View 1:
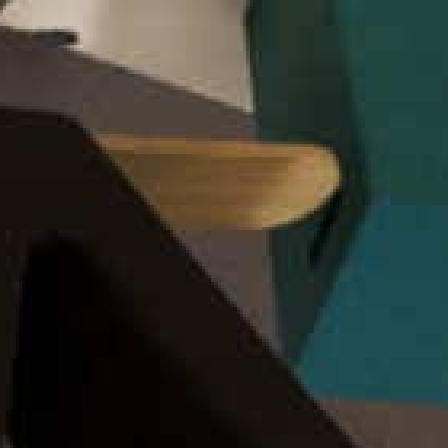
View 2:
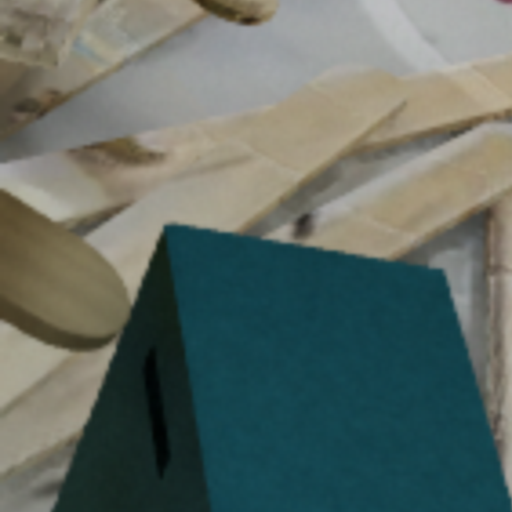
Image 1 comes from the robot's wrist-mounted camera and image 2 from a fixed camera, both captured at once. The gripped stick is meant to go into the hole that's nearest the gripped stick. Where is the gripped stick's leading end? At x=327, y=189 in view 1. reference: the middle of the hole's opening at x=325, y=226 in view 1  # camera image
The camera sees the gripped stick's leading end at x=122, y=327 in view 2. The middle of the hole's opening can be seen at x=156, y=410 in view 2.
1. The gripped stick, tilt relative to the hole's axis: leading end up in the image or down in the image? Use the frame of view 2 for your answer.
Down

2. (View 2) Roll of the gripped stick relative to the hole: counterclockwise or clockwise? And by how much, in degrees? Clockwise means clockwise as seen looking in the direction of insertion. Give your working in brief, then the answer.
Across its leading end, its midline runs from x=115, y=335 to x=130, y=319
Matched to the hole, that would run from x=115, y=335 to x=130, y=319
So it's rolled about 0°
=> 0°

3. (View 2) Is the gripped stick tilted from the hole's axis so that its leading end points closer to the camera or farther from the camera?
Closer

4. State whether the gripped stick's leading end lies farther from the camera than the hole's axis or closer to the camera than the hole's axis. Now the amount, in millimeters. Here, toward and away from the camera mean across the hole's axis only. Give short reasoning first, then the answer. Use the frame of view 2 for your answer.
View 2: leading end at x=122, y=327, hole at x=156, y=410
View 1: leading end at x=327, y=189, hole at x=325, y=226
Let g be the gap along the axis, d the offset away from view 2's camera, and s the offset downward in view 2
s ≈ -5.6 mm
In view 2 it looks 3.3 mm out along the axis: 0.97 g + 0.25 d = 3.3
In view 1 it looks -3.6 mm across the axis (down is positive): -0.95 d - 0.3 s = -3.6
Solving: g = 2.0 mm, d = 5.6 mm
=> 5.6 mm farther

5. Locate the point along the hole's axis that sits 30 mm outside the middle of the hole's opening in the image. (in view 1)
x=41, y=203

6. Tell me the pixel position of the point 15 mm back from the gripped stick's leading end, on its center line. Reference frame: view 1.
x=206, y=186

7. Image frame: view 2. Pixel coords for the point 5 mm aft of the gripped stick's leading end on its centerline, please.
x=62, y=289

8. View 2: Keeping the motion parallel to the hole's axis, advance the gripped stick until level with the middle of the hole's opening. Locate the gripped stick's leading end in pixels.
x=150, y=331

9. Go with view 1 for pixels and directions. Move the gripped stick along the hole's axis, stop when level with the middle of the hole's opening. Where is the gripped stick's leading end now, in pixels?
x=346, y=190

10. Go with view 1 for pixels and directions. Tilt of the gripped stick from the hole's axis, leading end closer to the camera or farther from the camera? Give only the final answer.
Farther

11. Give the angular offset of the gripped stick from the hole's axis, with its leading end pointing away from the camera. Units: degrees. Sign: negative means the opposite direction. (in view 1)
25

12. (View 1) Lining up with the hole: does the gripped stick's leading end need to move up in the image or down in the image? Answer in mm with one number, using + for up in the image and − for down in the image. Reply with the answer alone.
-3.7

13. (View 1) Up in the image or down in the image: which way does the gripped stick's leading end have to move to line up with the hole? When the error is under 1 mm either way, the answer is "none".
Down

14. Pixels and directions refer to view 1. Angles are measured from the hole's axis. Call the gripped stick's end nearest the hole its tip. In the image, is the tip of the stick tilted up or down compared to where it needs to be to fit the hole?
up

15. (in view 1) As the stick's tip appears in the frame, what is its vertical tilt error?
Tip tilted up
